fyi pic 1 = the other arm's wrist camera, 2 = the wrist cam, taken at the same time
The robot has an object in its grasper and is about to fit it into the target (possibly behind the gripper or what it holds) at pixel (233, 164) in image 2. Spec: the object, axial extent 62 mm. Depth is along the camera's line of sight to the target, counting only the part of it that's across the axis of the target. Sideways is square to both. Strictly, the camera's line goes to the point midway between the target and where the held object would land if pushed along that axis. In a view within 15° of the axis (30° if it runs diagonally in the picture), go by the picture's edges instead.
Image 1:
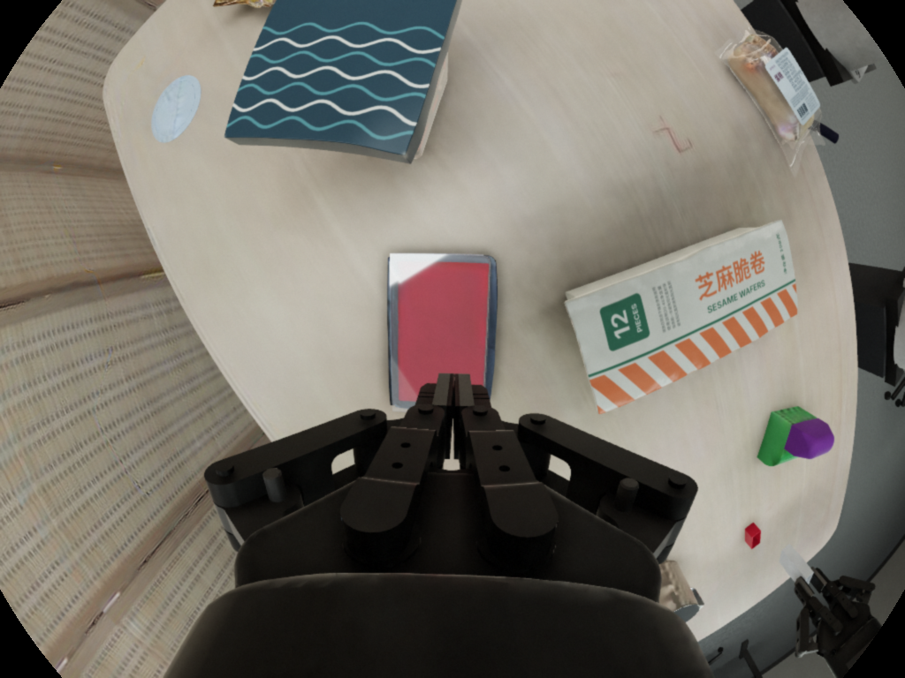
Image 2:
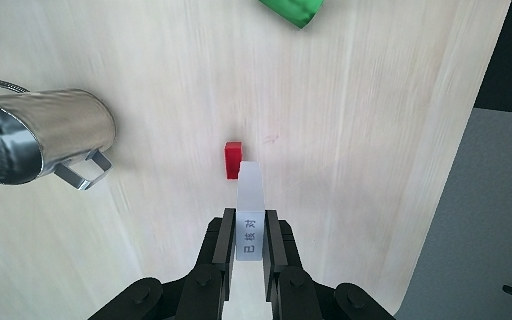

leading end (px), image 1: [784, 553]
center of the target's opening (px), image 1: [756, 540]
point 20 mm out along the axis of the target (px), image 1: [763, 548]
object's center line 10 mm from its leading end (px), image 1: [787, 557]
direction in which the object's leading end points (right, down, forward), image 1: [0.03, -0.25, 0.97]
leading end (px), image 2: [249, 180]
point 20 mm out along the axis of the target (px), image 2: [232, 172]
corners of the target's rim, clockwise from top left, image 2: [225, 149], [240, 148], [241, 178], [227, 178]
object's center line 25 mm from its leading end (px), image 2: [249, 198]
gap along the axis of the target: 53.0 mm
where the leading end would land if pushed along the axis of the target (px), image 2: [248, 157]
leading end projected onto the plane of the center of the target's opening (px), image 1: [764, 531]
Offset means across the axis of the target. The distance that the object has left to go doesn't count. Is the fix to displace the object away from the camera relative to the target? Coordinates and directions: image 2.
Yes
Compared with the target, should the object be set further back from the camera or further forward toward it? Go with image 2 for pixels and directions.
Further back
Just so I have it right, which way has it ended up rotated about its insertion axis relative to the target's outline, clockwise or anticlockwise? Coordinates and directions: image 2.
Clockwise
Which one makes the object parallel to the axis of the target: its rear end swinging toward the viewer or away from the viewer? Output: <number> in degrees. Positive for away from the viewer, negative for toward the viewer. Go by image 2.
0
